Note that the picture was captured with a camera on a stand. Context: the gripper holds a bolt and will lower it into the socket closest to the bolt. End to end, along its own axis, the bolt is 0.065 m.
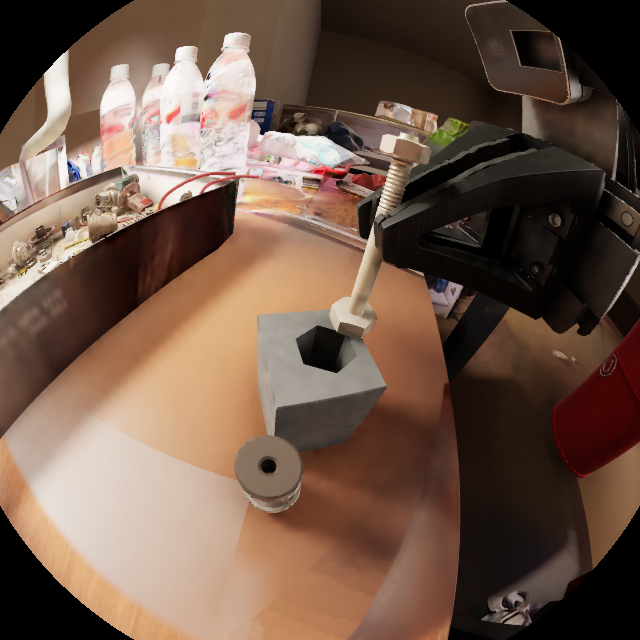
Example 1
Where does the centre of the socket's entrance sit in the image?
[326, 347]

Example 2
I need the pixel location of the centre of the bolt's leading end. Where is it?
[351, 323]

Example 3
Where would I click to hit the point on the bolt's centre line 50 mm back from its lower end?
[394, 188]

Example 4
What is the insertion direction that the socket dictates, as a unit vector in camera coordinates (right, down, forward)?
[-0.17, 0.72, 0.68]

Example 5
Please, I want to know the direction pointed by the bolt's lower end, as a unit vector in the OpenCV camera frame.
[-0.17, 0.72, 0.68]

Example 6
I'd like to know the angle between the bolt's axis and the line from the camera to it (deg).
48.8°

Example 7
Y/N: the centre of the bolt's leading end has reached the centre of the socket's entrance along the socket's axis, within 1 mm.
yes

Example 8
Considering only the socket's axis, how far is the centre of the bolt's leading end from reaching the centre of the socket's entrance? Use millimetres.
0.4 mm

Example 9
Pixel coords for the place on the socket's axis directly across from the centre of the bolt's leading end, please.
[326, 346]

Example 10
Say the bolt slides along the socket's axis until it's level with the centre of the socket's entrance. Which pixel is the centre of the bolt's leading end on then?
[350, 323]

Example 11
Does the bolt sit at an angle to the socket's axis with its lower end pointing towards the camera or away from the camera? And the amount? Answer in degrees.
towards, 0.1°

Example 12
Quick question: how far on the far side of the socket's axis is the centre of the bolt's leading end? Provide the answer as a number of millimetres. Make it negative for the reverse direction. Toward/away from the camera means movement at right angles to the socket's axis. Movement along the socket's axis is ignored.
14.9

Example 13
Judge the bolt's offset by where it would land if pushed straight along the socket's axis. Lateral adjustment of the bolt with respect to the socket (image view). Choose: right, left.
Left
